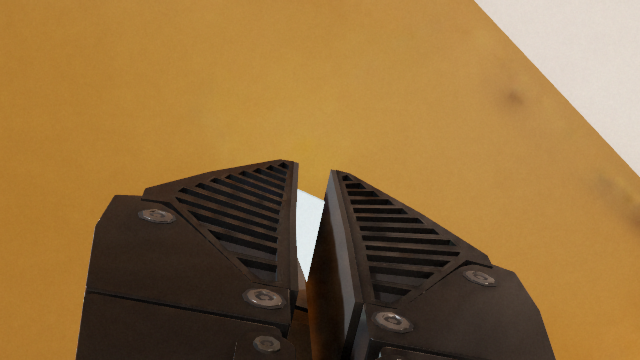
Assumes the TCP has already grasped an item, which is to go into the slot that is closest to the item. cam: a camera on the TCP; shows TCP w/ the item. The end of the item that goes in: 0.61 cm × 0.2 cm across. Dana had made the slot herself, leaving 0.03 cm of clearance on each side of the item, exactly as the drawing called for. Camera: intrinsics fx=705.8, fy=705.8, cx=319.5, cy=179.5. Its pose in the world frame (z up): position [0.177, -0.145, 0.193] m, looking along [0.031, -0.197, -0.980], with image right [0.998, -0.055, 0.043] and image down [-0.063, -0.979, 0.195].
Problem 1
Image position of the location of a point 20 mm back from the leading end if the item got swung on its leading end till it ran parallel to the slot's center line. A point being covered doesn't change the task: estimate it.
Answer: (336, 203)
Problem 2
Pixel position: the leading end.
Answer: (308, 285)
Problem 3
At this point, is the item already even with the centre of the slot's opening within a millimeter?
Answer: no
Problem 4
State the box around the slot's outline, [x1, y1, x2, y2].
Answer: [285, 302, 314, 314]
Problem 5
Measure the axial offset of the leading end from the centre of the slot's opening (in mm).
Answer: 5.8 mm
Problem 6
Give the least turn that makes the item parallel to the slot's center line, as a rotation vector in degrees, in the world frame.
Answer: [-1, 0, -23]
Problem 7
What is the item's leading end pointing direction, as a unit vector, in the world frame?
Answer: [0.03, -1.00, -0.02]
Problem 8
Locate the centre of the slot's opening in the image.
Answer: (299, 308)
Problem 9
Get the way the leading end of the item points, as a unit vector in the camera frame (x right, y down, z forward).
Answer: [0.09, 0.97, 0.22]
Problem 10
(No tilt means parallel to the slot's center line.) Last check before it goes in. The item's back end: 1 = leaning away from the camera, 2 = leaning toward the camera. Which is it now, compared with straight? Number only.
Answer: 2
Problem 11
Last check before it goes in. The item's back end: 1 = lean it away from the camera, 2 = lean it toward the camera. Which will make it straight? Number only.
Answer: 1
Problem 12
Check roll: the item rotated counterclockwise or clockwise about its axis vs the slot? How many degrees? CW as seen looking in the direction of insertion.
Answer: counterclockwise, 1°
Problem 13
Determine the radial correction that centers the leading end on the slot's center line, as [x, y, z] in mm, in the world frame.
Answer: [-0.3, 0.1, 0.0]
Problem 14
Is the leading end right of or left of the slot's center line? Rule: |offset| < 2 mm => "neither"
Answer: neither
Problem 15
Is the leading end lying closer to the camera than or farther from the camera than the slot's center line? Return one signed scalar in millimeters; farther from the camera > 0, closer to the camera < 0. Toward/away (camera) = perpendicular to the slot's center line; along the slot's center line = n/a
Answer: 0.0
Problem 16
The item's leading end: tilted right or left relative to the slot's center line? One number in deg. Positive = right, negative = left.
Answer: 23
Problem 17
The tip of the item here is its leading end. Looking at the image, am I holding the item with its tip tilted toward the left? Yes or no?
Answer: No
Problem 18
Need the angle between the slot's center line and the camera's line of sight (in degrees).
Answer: 70°
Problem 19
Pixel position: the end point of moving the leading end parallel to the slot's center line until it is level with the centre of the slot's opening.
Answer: (300, 308)
